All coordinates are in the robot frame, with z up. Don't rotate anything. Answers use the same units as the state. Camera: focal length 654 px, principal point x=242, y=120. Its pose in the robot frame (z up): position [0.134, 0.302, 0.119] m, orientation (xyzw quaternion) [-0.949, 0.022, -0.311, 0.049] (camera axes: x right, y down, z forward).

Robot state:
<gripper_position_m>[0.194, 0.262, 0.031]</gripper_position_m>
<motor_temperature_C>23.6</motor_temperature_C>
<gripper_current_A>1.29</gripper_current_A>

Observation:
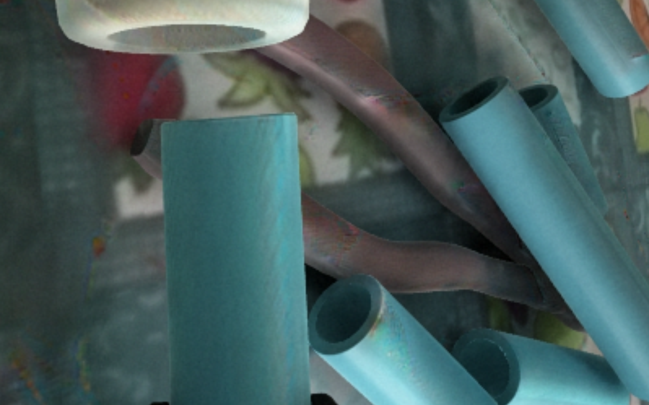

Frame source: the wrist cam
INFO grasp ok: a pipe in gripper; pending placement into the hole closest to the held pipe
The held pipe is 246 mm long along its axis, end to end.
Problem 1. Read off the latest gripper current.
1.29 A
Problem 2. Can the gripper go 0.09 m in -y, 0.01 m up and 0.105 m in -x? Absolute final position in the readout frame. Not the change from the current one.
[0.089, 0.172, 0.041]
